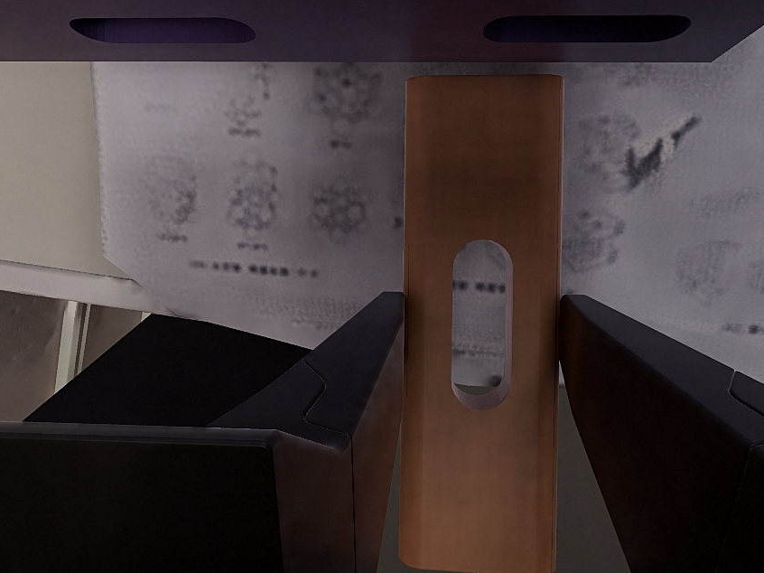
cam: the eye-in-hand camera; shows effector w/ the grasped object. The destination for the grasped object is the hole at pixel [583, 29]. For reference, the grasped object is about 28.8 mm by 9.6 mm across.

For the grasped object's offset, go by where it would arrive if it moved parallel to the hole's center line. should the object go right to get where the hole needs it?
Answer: yes
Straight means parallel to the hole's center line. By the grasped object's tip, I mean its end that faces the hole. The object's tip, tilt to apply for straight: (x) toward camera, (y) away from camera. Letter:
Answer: y
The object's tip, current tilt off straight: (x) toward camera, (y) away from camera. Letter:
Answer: x
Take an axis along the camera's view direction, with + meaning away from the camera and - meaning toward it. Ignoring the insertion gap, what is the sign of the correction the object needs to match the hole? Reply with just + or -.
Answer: -
